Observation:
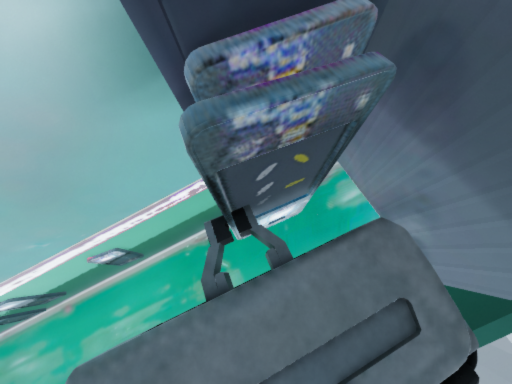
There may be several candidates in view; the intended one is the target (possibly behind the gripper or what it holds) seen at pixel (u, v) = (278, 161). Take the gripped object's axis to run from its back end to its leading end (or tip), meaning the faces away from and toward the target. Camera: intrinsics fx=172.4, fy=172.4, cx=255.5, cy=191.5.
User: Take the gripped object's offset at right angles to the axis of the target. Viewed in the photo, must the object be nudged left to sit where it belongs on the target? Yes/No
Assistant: No

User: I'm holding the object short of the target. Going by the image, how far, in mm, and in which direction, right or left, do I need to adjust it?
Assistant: 16 mm, right

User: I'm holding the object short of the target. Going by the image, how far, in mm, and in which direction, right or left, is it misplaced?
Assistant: 16 mm, left

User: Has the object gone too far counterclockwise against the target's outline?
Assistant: No

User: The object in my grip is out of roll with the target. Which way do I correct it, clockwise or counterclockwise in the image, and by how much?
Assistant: Counterclockwise, by 4°.

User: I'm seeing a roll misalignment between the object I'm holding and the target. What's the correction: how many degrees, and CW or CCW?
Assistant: 4° CCW
